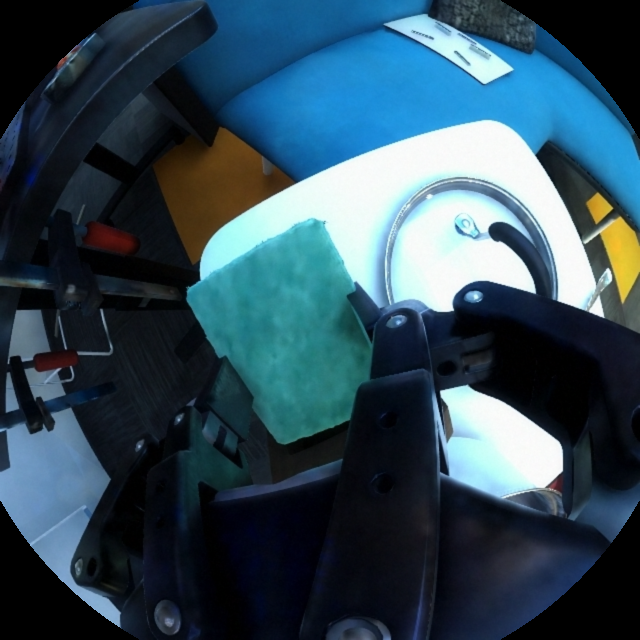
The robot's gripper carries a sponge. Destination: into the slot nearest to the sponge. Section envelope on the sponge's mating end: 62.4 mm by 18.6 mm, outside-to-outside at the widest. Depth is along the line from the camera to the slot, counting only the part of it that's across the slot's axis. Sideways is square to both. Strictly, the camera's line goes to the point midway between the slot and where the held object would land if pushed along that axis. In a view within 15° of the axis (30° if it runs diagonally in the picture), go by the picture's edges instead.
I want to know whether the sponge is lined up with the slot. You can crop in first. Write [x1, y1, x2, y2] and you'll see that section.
[170, 150, 540, 520]
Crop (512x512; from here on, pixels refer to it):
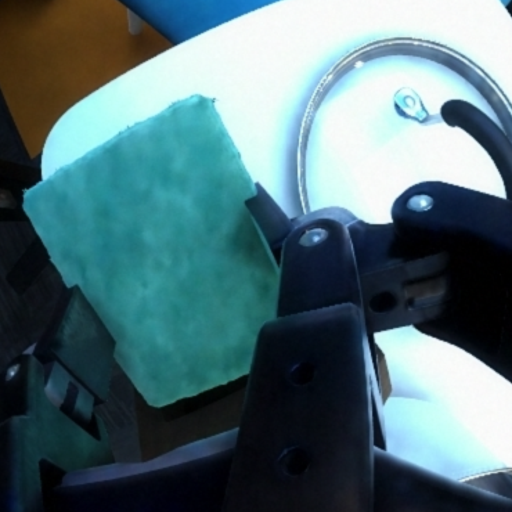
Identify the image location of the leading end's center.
(234, 368)
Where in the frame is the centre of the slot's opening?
(235, 367)
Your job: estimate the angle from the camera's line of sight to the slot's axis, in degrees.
38°
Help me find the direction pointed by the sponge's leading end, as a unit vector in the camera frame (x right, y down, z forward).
[0.45, 0.87, 0.22]
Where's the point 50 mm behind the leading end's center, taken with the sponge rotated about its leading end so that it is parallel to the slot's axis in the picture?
(145, 277)
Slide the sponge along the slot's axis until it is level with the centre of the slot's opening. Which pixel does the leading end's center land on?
(240, 374)
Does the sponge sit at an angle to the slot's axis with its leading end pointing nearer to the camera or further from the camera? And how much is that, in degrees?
nearer, 17°
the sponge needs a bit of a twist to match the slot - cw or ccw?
ccw
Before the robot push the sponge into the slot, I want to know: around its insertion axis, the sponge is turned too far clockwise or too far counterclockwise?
Too far clockwise
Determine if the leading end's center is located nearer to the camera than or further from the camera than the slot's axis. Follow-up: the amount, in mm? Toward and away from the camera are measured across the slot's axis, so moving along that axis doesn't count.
nearer, 4.0 mm
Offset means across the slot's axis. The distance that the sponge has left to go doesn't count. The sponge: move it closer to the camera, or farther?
Farther
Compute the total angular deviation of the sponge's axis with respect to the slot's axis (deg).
21°
